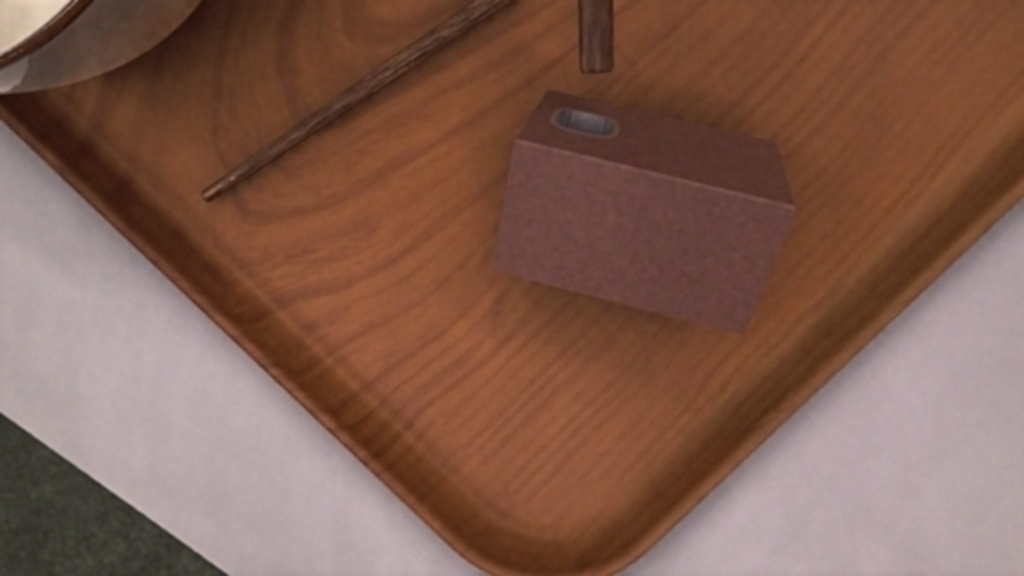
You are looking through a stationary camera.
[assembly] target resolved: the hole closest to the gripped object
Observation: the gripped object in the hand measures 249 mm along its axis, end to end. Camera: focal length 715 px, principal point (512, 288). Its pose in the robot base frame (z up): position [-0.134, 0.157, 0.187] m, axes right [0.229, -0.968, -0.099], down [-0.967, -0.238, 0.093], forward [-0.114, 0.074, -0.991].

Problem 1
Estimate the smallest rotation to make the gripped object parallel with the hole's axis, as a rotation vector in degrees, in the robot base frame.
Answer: [7, -15, -13]
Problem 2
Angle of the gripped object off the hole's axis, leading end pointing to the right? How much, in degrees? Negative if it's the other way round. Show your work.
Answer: Leading end at (596, 73)
10 mm back along its center line: (596, 14)
If it were straight, that would be at (610, 16)
The difference has a component of 14.2 px to the left
At about 5.71 px/mm, that's 14.2 / 5.71 = 2.5 mm
Its back end leans asin(2.5 / 10) = 14° that way, so its leading end points to the right
Answer: 14
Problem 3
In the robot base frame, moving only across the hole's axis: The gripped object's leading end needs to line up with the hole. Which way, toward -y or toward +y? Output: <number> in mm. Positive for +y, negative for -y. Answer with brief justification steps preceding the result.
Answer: Move to the right ≈ 0.0 mm, along [0.01, -1.00, -0.03]
Move further from the camera ≈ 4.5 mm, along [0.44, 0.03, -0.90]
y: 0.0 × -1.0 + 4.5 × 0.03 = 0.1 mm
Answer: 0.1
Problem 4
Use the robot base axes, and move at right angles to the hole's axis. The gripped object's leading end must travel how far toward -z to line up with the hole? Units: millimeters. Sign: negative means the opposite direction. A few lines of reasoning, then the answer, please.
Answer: Move to the right ≈ 0.0 mm, along [0.01, -1.00, -0.03]
Move further from the camera ≈ 4.5 mm, along [0.44, 0.03, -0.90]
z: 0.0 × -0.03 + 4.5 × -0.9 = -4.0 mm
Answer: 4.0
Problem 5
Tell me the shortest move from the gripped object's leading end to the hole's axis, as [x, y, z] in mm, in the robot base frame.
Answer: [2.0, 0.2, -4.0]
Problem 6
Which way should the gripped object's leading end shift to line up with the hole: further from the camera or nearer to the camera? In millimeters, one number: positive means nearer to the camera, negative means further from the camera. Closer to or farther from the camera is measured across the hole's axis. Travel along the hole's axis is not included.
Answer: -4.5
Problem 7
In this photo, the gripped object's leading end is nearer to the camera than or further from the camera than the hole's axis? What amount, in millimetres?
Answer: nearer, 4.5 mm
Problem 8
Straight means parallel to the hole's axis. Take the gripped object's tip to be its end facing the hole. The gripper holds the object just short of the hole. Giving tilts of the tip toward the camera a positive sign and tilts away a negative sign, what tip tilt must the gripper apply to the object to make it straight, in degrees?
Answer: -16°
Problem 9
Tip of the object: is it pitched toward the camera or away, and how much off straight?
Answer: Toward, 16°
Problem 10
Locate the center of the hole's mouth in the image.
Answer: (585, 122)
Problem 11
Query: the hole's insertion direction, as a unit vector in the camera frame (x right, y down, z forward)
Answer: [-0.16, 0.82, 0.54]
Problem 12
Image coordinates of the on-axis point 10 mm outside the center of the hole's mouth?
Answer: (597, 71)
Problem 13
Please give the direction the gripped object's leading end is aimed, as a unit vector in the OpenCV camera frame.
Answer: [0.05, 0.96, 0.27]
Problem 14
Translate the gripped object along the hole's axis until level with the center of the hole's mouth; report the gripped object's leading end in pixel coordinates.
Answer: (583, 130)
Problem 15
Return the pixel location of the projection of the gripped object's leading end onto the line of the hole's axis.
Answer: (598, 66)
